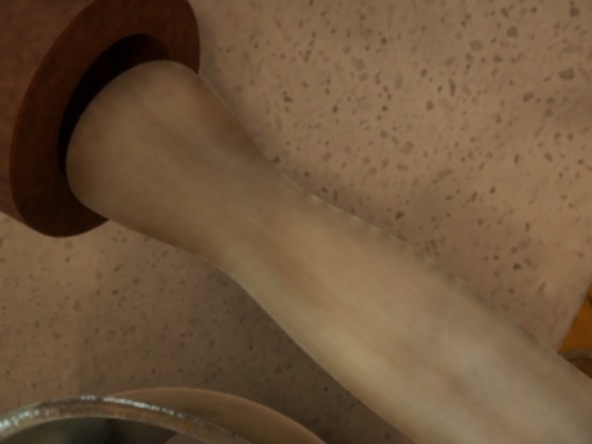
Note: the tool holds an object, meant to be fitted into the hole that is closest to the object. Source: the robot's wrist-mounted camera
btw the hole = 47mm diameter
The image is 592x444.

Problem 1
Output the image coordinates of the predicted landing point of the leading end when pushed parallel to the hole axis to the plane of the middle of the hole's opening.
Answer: x=110, y=121

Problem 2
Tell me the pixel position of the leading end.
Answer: x=132, y=132

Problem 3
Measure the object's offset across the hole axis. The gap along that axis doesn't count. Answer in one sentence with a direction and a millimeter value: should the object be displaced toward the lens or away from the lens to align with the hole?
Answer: It should be displaced 2.8 mm away from the lens.

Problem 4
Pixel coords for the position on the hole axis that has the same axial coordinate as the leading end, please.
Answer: x=141, y=126

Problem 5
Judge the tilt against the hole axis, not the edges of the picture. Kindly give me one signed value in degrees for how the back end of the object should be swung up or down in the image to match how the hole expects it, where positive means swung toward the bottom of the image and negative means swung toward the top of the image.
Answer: -8°

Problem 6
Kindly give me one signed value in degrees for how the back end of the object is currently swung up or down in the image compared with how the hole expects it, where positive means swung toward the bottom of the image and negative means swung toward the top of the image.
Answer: +8°

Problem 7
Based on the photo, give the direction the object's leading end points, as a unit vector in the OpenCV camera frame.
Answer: [-0.79, -0.56, 0.25]

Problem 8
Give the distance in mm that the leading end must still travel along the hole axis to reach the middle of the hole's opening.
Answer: 7.1 mm

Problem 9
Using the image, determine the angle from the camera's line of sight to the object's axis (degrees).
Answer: 54°

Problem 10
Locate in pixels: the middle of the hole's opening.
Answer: x=119, y=115

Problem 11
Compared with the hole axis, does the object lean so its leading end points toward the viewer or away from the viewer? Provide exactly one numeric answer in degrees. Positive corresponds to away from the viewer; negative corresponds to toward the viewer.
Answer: 8

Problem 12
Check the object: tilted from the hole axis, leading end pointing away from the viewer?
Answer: yes

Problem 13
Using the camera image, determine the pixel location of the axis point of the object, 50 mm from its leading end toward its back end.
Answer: x=271, y=236

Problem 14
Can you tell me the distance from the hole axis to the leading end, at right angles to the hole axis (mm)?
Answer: 3.7 mm
